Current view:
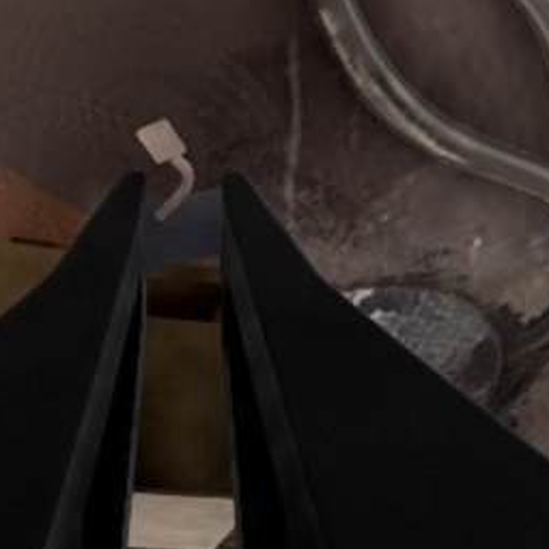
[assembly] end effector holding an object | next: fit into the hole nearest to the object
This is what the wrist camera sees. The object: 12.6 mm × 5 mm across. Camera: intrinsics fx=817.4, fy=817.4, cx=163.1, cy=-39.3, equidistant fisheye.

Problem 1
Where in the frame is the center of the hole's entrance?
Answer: (179, 299)

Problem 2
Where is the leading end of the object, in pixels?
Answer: (183, 248)

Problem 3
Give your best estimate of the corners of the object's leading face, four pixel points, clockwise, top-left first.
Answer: (138, 241), (220, 226), (229, 254), (144, 270)

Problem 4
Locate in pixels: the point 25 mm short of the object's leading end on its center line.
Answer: (178, 143)

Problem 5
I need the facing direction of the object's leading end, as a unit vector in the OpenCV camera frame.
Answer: [0.04, 0.78, 0.63]

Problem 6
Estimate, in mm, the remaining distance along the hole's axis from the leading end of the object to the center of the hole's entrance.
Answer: 15.2 mm

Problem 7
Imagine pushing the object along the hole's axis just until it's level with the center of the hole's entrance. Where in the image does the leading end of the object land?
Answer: (168, 299)

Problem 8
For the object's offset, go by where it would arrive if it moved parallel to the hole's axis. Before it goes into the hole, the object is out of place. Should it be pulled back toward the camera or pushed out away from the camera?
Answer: Pushed out

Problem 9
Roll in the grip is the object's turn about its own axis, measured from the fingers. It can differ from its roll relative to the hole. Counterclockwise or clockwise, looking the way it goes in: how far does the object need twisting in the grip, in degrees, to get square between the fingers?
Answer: clockwise, 12 degrees

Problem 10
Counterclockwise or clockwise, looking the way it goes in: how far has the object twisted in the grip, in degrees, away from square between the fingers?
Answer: counterclockwise, 12 degrees

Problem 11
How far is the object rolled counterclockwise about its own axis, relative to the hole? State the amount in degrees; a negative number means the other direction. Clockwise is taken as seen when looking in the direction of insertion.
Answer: 14

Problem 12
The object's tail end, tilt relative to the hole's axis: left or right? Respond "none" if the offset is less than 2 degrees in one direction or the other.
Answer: Left

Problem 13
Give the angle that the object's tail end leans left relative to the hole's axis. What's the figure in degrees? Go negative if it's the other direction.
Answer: 9

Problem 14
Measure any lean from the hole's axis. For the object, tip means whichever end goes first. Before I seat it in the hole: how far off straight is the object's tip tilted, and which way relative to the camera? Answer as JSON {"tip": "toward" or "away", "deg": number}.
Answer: {"tip": "away", "deg": 6}

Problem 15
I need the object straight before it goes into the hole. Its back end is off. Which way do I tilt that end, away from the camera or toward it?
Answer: Away from the camera.

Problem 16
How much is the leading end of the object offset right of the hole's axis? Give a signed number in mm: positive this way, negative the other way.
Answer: -1.7

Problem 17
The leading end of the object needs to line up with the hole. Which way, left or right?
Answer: Right

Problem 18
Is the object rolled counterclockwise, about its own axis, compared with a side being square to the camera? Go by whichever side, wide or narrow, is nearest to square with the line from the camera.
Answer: Yes

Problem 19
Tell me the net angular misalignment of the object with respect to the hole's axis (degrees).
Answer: 11 degrees
